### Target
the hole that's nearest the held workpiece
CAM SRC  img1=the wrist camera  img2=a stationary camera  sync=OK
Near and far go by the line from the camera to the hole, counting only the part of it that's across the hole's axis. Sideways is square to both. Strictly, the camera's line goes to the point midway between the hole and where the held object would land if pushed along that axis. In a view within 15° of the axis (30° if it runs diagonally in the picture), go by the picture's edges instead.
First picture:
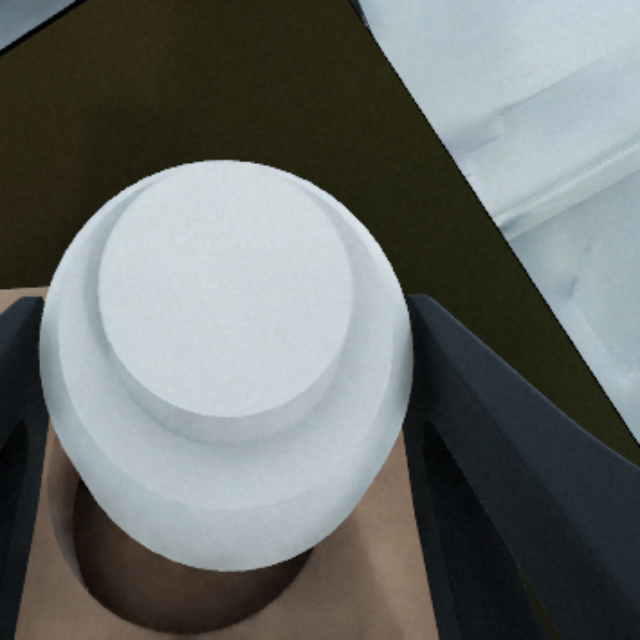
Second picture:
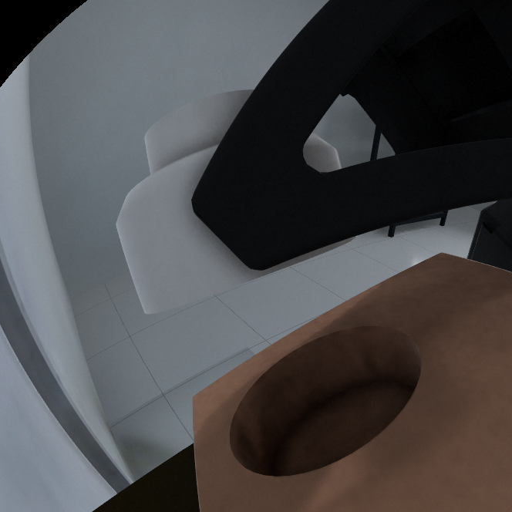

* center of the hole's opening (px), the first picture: [187, 461]
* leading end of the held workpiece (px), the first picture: [225, 373]
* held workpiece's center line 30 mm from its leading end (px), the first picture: [222, 291]
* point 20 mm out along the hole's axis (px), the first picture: [174, 409]
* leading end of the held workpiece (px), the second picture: [248, 264]
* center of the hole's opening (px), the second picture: [318, 388]
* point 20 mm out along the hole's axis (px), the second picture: [277, 315]
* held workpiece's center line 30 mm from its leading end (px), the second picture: [213, 131]
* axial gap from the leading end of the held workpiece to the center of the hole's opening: 30.4 mm
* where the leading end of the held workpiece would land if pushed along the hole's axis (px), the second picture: [308, 372]
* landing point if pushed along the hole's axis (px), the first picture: [236, 459]

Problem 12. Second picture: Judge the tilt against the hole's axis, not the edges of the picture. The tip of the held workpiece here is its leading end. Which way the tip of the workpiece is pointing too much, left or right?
It points too much to the left.

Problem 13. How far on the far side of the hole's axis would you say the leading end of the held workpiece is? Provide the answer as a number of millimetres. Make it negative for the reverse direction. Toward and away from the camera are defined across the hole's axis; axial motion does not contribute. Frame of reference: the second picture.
8.1

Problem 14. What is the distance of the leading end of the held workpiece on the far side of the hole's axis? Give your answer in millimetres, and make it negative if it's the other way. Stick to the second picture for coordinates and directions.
8.1

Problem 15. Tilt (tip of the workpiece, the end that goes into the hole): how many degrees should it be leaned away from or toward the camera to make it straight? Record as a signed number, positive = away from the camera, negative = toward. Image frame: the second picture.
3.2°

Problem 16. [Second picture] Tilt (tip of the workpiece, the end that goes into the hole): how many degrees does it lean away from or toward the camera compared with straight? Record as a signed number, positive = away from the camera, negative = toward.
-3.2°
